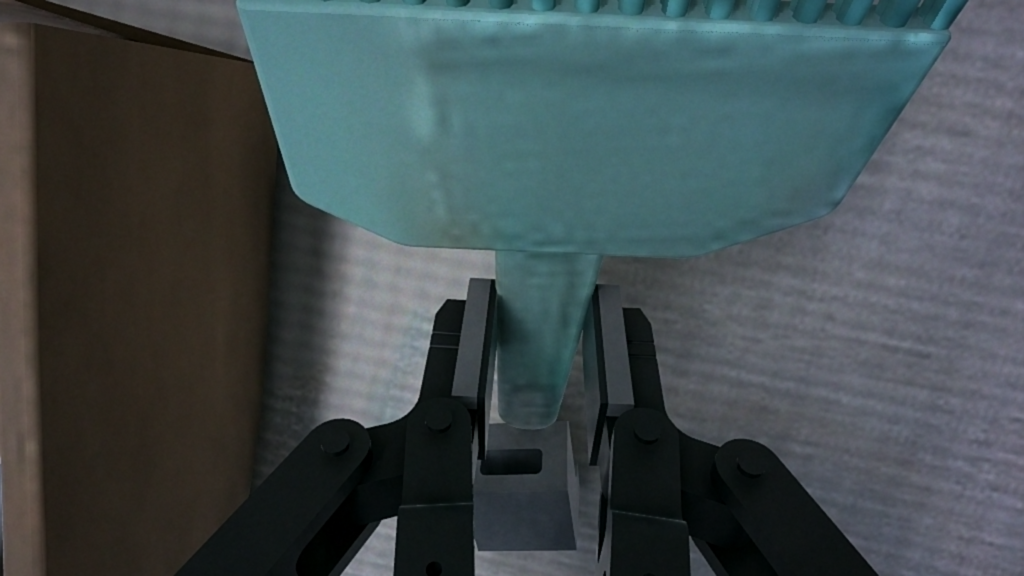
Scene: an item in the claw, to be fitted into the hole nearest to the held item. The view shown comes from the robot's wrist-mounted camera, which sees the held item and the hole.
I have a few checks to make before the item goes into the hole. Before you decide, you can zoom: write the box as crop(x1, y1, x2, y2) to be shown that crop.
crop(300, 166, 710, 576)
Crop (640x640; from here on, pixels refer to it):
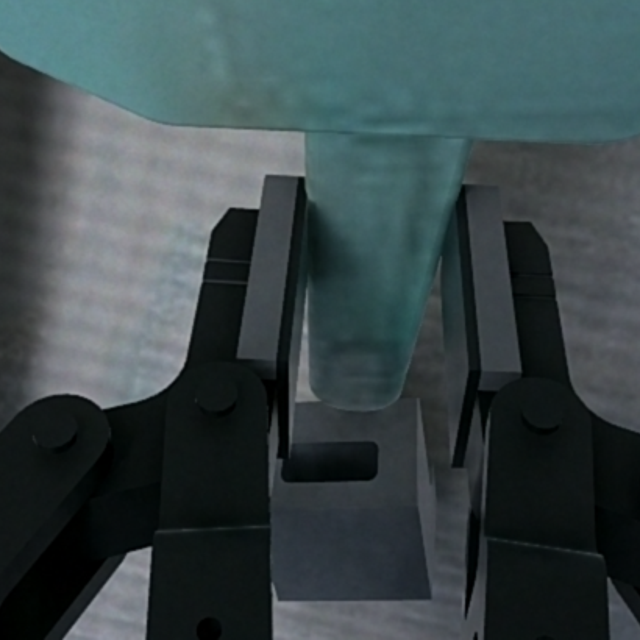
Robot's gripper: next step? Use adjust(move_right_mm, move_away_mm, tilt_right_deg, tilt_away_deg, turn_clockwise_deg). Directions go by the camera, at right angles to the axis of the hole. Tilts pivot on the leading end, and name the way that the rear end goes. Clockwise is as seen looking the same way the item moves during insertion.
adjust(-7.7, 4.0, -8, 14, 1)
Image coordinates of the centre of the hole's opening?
(329, 461)
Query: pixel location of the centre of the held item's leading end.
(354, 393)
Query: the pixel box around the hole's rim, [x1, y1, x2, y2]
[279, 440, 379, 483]
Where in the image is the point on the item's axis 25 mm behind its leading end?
(363, 324)
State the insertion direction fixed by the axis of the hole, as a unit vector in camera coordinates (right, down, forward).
[0.14, 0.77, 0.62]
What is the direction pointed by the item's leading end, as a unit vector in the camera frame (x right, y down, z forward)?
[-0.04, 0.64, 0.77]
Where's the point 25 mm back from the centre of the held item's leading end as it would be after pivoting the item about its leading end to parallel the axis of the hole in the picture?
(338, 302)
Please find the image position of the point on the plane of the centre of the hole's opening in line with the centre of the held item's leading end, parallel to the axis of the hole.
(368, 469)
